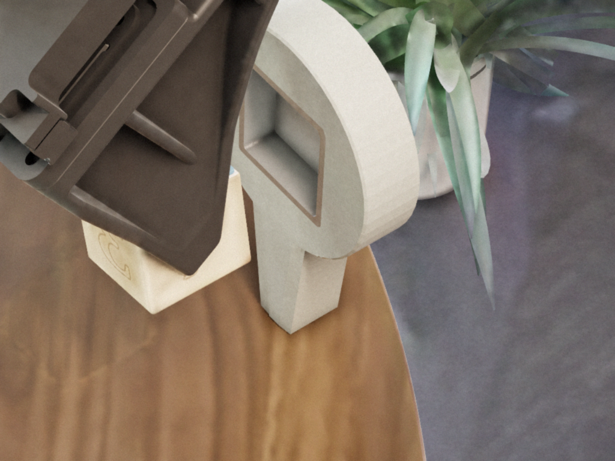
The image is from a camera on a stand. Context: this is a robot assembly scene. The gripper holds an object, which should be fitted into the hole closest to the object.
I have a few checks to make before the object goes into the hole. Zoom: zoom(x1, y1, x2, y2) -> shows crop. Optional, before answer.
zoom(40, 0, 410, 370)
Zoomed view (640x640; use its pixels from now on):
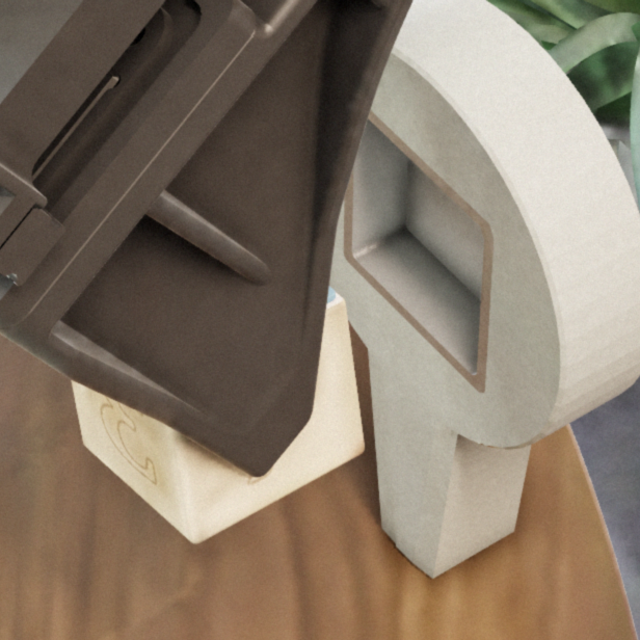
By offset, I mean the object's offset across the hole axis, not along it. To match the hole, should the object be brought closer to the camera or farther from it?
Closer
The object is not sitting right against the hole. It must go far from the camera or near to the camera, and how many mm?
Near to the camera, by 1.9 mm.
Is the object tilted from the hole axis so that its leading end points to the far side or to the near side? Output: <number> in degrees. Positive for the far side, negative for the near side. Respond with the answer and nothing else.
-0.8
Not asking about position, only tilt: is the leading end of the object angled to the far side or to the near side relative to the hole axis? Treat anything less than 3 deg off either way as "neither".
neither
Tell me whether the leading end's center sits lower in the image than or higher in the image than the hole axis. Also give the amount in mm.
lower, 2.3 mm
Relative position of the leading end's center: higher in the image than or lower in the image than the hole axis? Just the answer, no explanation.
lower
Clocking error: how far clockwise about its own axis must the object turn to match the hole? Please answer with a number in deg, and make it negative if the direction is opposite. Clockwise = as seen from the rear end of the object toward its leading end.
10.2
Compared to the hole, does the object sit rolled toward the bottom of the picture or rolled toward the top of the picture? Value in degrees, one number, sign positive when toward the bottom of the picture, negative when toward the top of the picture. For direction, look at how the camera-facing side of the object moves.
-10.2
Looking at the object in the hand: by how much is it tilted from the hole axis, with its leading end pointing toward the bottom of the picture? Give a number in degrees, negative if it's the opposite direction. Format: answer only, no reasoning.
-0.3
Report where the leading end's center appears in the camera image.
(297, 325)
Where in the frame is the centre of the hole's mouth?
(416, 243)
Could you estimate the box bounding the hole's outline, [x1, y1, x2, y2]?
[351, 107, 484, 378]
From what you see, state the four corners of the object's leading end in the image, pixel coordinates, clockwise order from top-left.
(227, 196), (346, 286), (368, 453), (252, 361)
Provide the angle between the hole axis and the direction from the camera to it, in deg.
63.3 deg
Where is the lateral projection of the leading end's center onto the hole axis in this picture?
(295, 308)
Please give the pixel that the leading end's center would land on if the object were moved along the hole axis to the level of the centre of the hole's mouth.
(418, 260)
